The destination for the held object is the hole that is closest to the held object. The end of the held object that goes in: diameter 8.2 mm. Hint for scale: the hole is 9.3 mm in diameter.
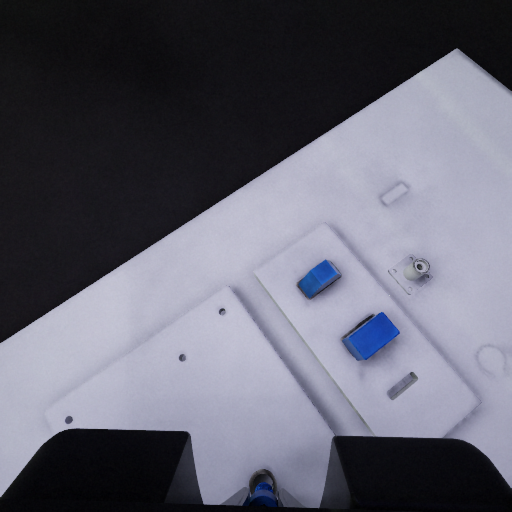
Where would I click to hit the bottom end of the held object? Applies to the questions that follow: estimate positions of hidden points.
(263, 492)
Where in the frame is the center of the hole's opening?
(262, 485)
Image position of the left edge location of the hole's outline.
(252, 485)
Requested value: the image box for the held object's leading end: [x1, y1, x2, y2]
[254, 481, 273, 503]
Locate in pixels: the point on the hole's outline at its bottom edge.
(263, 497)
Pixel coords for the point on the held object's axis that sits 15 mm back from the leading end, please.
(263, 503)
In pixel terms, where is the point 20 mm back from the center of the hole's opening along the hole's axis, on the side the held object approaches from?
(261, 500)
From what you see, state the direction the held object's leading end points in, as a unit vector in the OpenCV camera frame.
[0.04, 0.33, 0.94]
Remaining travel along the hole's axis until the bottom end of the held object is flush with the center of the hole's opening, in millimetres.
Unclear from nearly end-on: probably 1 to 20 mm. A side view would help.
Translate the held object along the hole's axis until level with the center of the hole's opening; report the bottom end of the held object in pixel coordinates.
(264, 490)
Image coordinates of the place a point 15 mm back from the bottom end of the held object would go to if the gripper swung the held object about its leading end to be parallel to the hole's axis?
(263, 504)
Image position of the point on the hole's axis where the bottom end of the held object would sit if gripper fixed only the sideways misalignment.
(262, 488)
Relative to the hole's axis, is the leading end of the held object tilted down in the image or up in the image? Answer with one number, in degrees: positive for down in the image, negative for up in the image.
1
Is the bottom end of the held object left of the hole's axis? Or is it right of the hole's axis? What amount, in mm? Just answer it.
right, 0.5 mm
